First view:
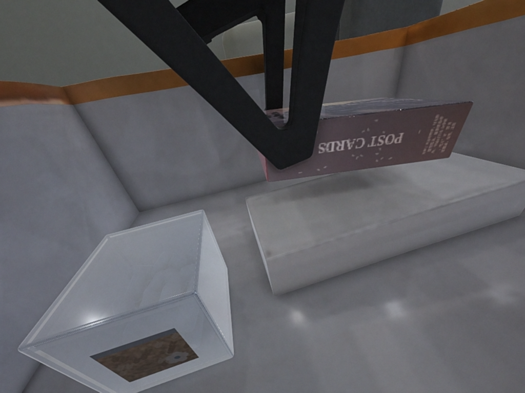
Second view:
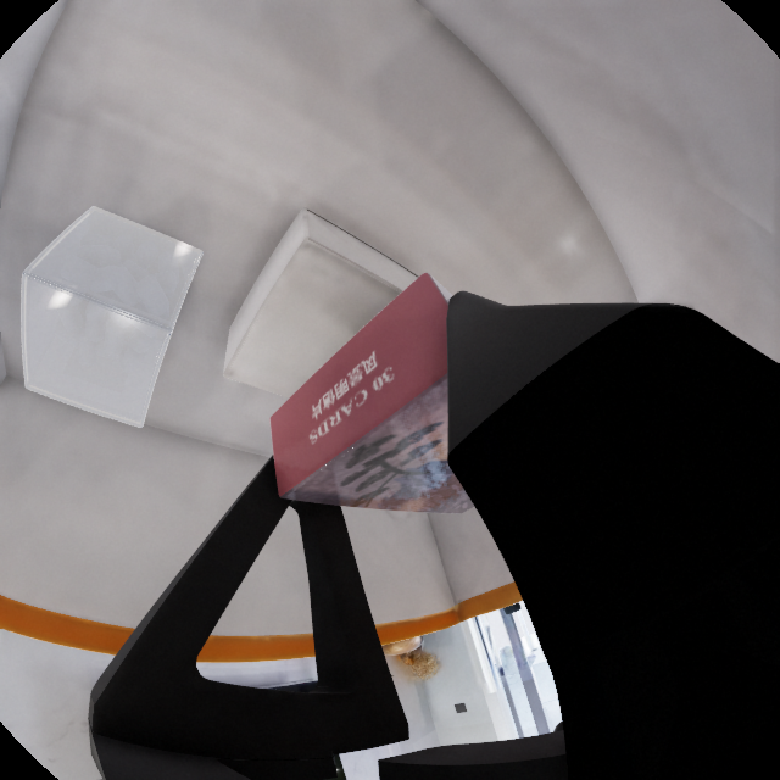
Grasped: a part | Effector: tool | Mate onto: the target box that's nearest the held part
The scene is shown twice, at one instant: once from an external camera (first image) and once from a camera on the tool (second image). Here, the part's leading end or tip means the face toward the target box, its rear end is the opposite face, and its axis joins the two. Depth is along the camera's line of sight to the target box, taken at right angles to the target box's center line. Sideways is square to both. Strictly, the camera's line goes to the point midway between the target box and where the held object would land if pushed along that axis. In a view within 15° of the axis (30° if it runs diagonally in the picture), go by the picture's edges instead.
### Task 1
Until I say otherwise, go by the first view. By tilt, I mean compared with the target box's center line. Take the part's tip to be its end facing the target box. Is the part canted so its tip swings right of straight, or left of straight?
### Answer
Left
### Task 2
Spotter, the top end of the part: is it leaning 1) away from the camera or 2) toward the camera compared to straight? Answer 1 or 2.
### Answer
1
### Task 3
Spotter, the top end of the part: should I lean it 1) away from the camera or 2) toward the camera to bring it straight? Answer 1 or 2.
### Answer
2
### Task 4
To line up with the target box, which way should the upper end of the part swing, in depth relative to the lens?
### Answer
Toward the lens
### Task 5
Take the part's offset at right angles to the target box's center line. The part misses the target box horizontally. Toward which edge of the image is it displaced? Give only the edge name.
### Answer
left
